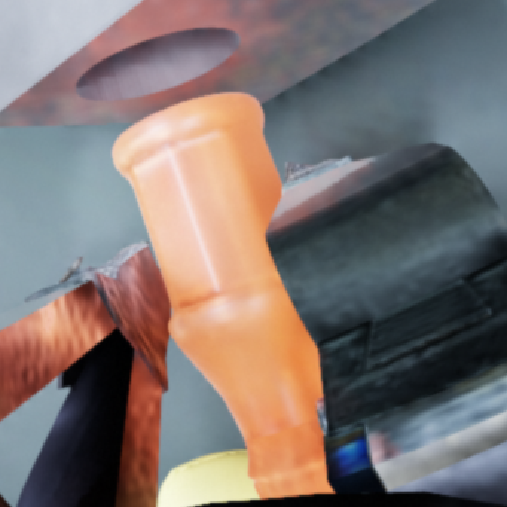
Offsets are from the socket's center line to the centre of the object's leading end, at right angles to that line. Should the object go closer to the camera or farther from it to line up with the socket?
Closer
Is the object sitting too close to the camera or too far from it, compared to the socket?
Too far
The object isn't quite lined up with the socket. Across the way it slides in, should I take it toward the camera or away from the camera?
toward
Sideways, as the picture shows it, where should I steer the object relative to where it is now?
Further left
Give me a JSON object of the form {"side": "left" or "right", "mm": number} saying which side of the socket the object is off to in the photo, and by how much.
{"side": "right", "mm": 1.1}
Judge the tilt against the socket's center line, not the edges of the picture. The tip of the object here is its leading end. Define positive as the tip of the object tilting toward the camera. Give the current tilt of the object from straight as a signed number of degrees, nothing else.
-3.1
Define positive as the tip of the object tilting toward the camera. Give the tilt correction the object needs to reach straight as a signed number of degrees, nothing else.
3.1
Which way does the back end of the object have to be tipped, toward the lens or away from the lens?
Away from the lens
